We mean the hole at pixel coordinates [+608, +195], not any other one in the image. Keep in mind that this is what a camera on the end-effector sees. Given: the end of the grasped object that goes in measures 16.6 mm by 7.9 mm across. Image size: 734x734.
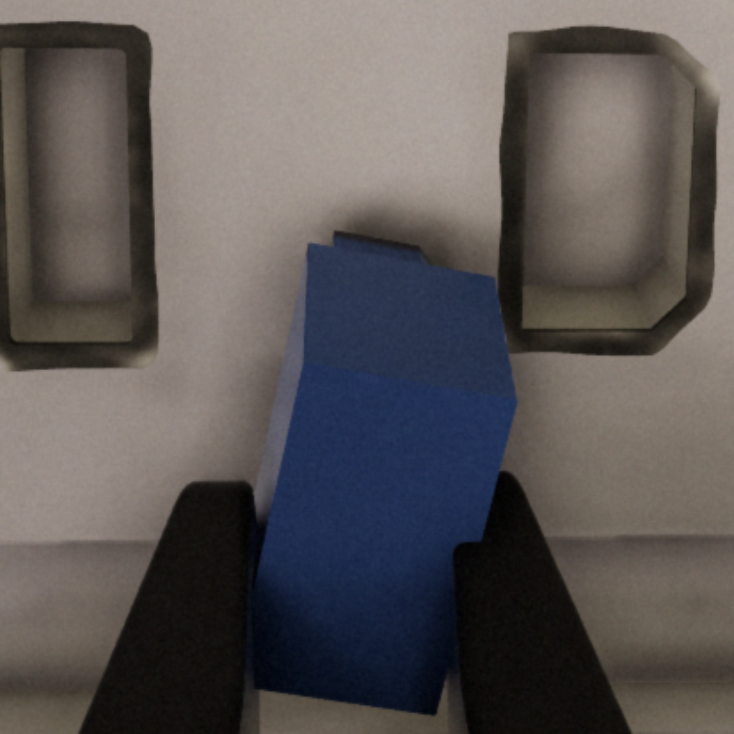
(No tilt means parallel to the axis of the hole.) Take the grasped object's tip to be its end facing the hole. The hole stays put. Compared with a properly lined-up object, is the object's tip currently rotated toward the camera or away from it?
The tip is rotated 7° toward the camera.
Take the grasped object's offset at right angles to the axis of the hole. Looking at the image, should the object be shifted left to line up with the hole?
No
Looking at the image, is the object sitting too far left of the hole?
Yes
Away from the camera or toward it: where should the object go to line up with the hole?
Toward it
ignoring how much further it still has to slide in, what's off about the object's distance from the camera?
it's too far
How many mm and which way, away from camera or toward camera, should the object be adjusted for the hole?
6.3 mm toward the camera.
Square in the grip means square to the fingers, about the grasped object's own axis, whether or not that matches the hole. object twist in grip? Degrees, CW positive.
+12°
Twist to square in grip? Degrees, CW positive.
-12°
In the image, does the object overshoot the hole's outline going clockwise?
Yes.
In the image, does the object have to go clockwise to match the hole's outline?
No.
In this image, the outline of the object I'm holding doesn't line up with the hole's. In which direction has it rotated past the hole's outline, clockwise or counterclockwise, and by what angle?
Clockwise, 11°.
